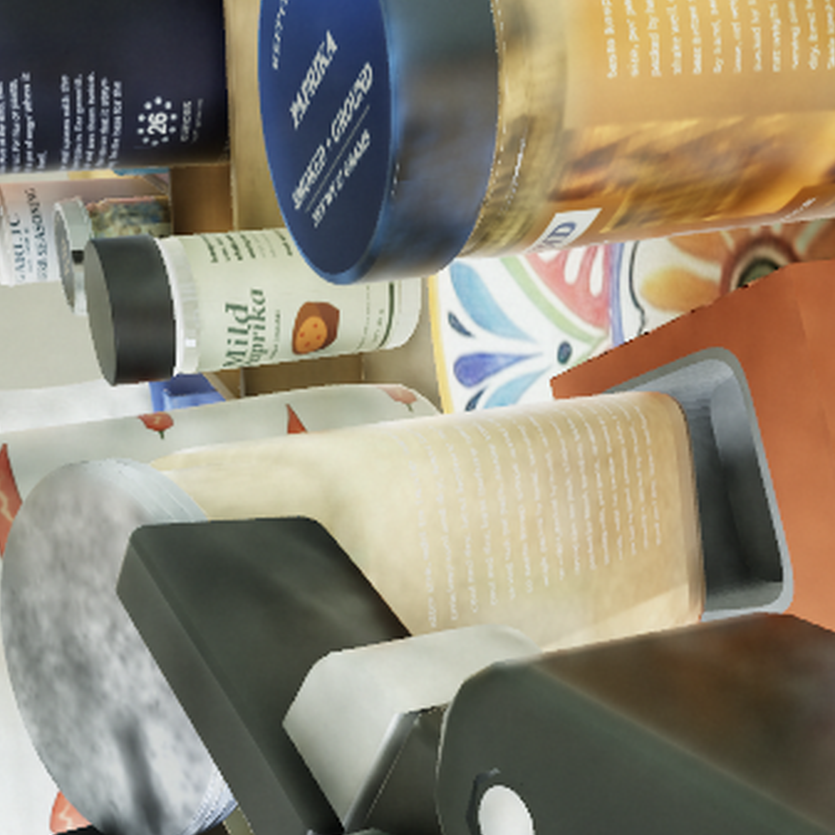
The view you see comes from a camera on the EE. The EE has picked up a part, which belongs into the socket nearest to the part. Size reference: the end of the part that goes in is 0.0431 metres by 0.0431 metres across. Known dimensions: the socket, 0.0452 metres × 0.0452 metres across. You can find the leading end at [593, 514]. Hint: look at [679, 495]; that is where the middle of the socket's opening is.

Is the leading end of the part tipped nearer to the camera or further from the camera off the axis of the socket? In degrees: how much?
Further, 24 degrees

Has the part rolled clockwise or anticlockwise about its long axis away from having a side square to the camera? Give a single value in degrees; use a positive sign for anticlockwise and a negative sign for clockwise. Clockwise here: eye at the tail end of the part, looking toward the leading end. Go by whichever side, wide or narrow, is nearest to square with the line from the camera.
-13

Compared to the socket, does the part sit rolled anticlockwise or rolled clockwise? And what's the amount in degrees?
Clockwise, 10 degrees

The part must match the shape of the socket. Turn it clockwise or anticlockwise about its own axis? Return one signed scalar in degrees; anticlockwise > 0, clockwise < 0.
10

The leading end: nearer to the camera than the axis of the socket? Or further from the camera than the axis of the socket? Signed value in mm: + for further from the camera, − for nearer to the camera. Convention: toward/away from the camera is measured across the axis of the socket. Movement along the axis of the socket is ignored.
0

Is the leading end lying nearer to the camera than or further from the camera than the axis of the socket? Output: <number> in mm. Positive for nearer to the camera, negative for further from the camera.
0

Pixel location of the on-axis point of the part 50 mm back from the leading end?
[418, 565]

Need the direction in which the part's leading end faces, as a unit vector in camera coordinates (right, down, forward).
[0.65, -0.14, 0.75]

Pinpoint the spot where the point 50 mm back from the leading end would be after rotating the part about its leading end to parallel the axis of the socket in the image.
[342, 569]

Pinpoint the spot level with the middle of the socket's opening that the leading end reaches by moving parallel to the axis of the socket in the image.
[678, 495]
